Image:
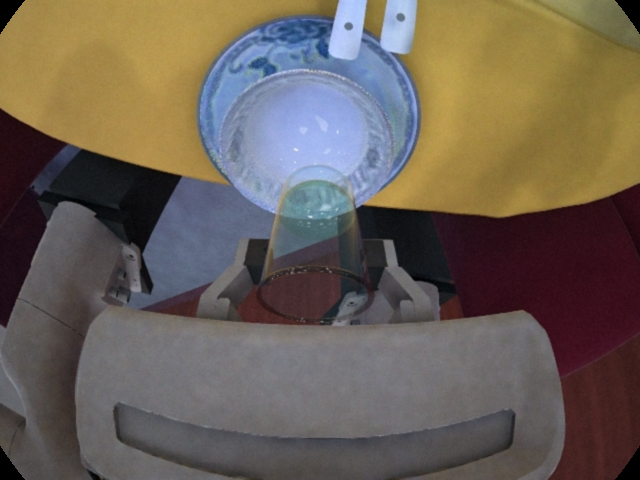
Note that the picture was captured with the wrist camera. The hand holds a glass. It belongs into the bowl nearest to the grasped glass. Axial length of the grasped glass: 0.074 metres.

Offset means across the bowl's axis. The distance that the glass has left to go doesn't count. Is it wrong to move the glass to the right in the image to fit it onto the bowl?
Yes
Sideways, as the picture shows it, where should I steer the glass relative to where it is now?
Further left
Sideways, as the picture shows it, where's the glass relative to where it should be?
Too far right
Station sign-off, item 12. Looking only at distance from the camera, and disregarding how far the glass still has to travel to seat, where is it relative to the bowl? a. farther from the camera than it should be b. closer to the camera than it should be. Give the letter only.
a
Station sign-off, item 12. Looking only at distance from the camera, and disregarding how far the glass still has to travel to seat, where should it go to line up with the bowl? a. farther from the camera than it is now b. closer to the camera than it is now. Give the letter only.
b
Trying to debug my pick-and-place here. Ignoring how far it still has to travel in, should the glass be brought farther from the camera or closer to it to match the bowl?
Closer
